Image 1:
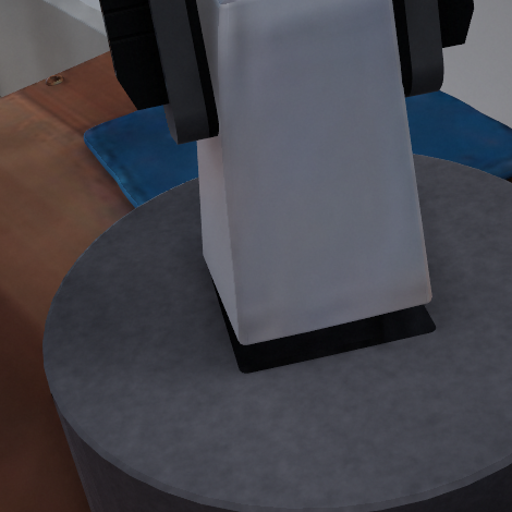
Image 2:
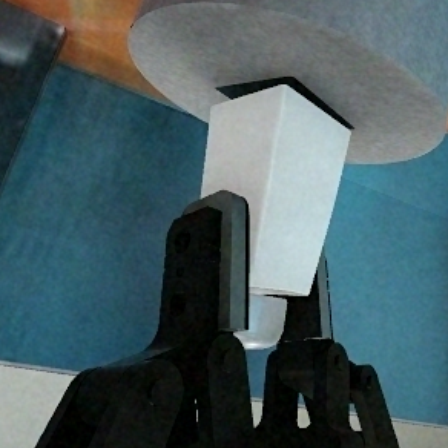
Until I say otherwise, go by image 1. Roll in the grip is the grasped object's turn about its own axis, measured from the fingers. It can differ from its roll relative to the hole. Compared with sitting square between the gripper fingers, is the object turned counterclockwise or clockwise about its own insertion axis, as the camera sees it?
Counterclockwise
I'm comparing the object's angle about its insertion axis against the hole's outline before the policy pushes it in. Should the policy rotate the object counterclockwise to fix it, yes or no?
No.
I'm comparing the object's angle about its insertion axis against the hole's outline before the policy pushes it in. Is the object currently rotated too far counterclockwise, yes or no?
Yes.
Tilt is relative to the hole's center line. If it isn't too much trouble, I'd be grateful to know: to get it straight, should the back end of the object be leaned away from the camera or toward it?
Toward
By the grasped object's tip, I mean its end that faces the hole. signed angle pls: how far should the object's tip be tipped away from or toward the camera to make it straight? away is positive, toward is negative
+7°
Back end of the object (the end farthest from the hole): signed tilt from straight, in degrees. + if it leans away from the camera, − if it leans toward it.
7°
